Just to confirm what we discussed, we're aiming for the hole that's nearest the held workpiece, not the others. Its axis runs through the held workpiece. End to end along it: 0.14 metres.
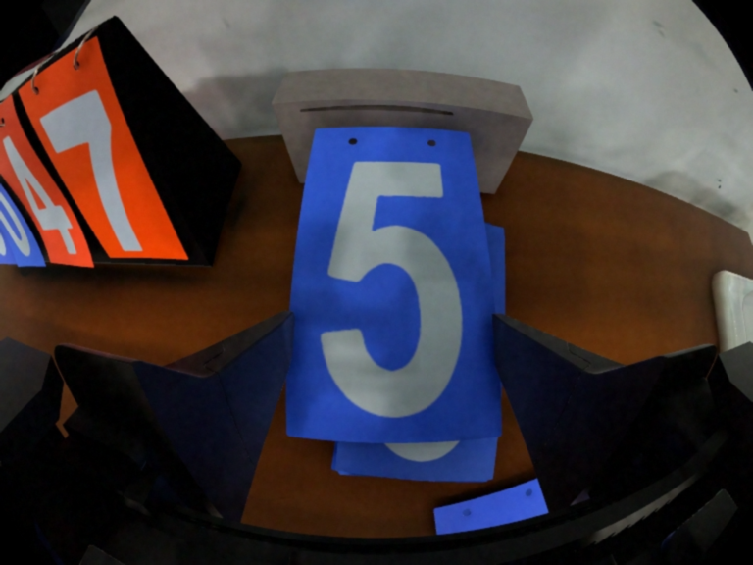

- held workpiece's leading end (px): (392, 126)
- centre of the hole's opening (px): (375, 107)
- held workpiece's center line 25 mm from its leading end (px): (393, 162)
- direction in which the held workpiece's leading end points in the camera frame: [0.01, -0.95, 0.31]
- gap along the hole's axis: 11.7 mm
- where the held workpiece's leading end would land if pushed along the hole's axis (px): (392, 112)
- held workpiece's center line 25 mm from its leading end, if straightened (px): (390, 161)

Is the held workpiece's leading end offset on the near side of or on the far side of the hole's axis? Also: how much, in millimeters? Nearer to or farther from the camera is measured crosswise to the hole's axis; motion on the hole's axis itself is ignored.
2.7 mm to the far side

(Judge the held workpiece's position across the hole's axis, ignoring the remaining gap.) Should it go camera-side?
Yes.

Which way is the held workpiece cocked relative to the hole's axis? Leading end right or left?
left

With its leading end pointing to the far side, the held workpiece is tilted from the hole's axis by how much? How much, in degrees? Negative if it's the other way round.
-0.9
